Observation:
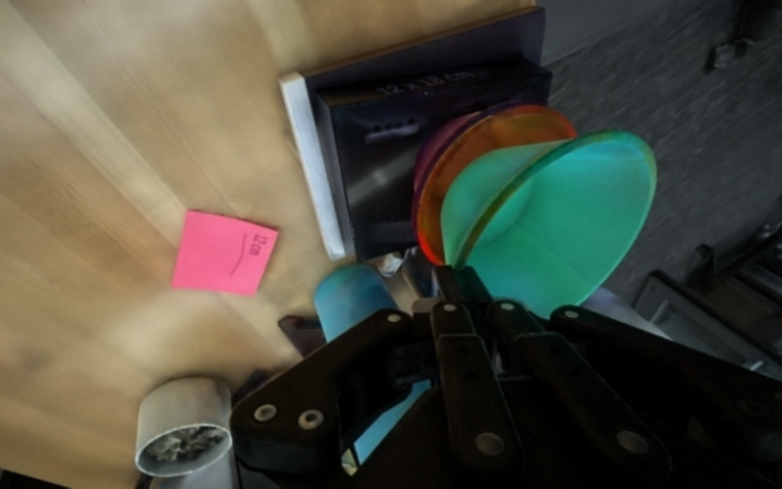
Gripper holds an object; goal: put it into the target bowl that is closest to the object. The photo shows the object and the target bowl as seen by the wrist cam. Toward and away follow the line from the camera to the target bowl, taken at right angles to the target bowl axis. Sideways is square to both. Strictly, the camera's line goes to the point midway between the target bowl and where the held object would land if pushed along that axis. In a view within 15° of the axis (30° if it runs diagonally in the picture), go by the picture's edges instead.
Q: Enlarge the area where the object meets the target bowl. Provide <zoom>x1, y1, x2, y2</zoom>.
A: <zoom>260, 0, 650, 390</zoom>
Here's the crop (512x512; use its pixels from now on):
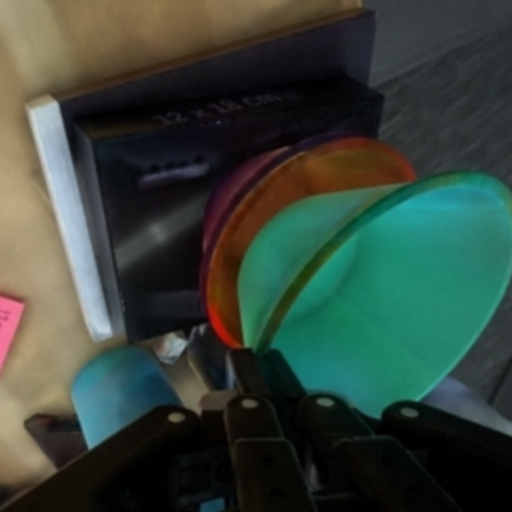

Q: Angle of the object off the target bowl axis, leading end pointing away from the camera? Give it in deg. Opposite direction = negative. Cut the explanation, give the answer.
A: -0.9

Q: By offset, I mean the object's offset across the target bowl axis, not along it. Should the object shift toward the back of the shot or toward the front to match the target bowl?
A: Toward the back

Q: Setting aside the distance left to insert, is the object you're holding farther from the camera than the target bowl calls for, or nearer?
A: Nearer

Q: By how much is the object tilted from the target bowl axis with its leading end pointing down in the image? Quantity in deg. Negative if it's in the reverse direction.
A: +2.5

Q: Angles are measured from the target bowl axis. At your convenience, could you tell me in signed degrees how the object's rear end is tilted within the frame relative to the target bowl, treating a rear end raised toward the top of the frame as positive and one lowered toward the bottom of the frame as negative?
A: +2.5°
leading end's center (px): (297, 262)
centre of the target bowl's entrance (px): (318, 263)
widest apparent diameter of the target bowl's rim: 239 px
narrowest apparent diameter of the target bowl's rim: 150 px
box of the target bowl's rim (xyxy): [217, 149, 412, 352]

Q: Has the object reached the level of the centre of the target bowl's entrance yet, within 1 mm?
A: no
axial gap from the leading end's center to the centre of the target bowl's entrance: 1.26 cm
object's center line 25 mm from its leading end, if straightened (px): (332, 292)
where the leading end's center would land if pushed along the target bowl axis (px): (281, 248)
